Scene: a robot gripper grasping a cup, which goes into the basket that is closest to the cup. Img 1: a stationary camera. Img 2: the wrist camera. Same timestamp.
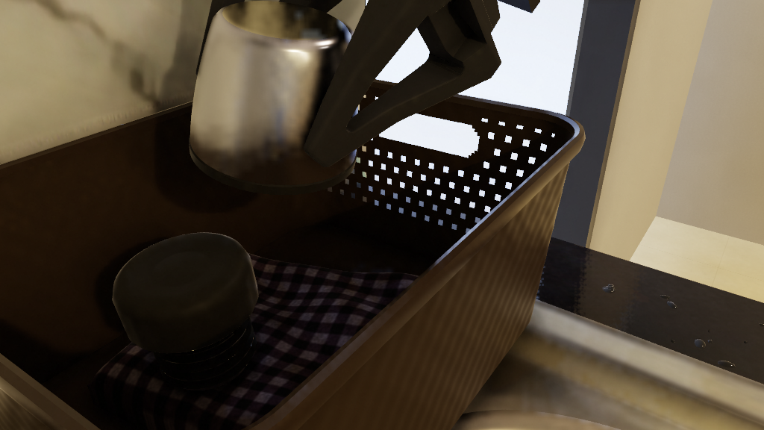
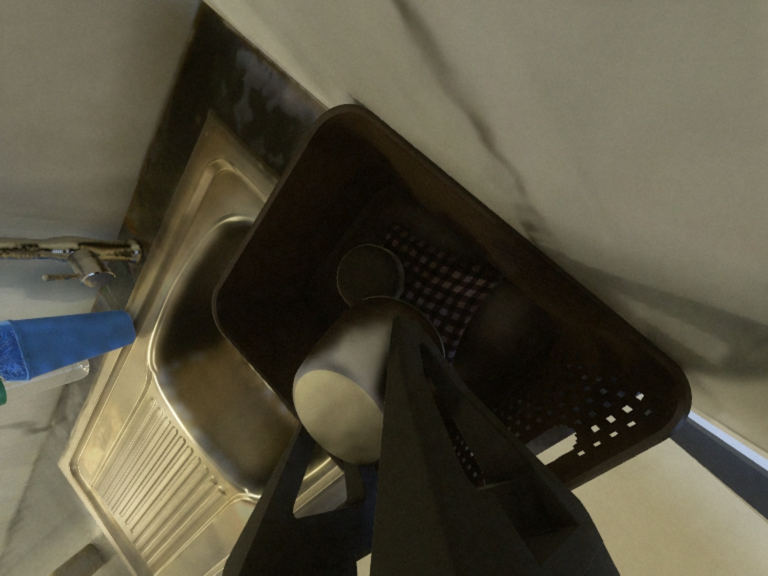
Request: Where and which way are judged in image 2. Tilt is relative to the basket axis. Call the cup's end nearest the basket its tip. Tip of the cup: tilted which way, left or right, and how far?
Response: 6.0° to the right
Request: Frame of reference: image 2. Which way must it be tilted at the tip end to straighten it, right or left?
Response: left
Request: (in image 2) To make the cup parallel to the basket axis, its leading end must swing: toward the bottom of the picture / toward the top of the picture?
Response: down
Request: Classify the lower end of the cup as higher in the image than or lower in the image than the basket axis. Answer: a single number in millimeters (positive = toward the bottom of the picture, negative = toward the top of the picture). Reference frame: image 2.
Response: 0.8
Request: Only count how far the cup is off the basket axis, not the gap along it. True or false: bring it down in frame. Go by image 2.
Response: False
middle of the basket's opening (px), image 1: (273, 167)
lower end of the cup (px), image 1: (274, 151)
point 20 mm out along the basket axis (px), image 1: (269, 120)
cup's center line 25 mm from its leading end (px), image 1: (279, 93)
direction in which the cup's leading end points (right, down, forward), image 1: [-0.17, 0.81, 0.56]
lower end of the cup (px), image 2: (388, 348)
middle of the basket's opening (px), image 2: (386, 342)
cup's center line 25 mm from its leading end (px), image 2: (369, 374)
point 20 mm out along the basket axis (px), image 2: (376, 356)
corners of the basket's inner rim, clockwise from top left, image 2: (337, 93), (712, 404), (427, 553), (210, 309)
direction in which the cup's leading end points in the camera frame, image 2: [0.39, -0.28, 0.88]
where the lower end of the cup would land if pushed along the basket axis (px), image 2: (391, 344)
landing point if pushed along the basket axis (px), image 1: (276, 164)
